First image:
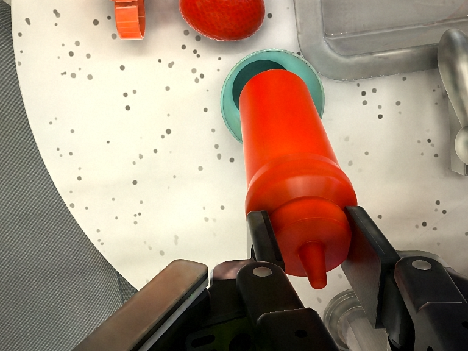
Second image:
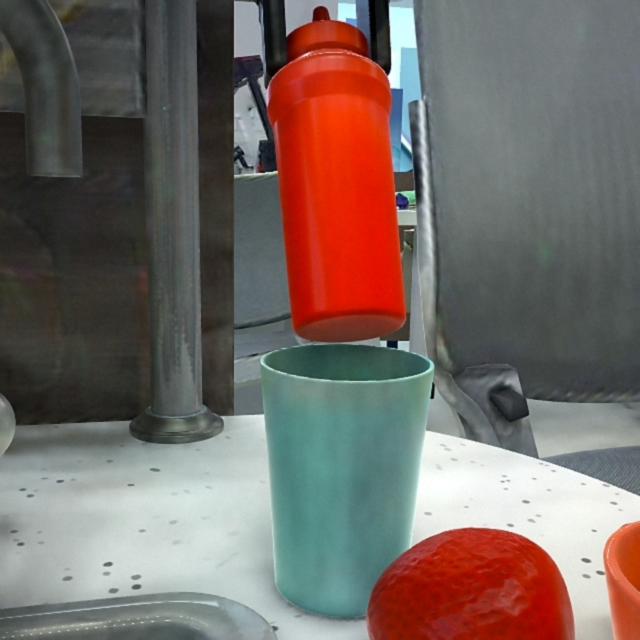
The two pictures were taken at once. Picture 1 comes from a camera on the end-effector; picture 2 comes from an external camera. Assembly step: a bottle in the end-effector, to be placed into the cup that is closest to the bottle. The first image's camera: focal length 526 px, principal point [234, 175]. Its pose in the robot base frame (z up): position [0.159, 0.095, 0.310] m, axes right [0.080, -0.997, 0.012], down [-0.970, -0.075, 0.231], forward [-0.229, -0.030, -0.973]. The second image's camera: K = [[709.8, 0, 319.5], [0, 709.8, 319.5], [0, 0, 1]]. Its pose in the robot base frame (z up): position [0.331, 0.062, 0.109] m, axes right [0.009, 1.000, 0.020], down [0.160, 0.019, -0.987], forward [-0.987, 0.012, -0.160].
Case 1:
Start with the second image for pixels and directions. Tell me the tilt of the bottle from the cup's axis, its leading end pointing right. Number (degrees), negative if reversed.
7

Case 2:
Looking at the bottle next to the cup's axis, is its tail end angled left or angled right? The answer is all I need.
left

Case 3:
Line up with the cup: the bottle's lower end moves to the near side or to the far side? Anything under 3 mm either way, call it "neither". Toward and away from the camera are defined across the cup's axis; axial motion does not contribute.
neither

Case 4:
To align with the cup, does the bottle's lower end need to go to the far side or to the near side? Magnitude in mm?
far side, 2.1 mm

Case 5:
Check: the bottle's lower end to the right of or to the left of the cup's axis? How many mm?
right, 0.6 mm

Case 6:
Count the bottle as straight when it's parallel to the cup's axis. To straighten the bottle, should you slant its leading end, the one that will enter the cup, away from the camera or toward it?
away
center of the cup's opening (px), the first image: [272, 102]
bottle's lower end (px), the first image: [273, 99]
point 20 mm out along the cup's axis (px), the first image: [276, 106]
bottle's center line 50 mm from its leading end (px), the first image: [290, 169]
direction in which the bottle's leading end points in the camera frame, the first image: [-0.07, -0.63, 0.78]
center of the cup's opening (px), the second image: [346, 360]
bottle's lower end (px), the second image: [349, 329]
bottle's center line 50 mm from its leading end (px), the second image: [334, 165]
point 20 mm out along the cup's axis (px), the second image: [348, 288]
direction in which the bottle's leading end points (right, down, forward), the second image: [0.08, 0.96, -0.28]
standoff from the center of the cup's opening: 9.1 mm
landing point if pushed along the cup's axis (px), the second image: [348, 362]
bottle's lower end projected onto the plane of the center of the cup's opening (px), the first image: [272, 97]

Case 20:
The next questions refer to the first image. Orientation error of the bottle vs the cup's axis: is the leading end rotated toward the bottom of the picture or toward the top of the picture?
up
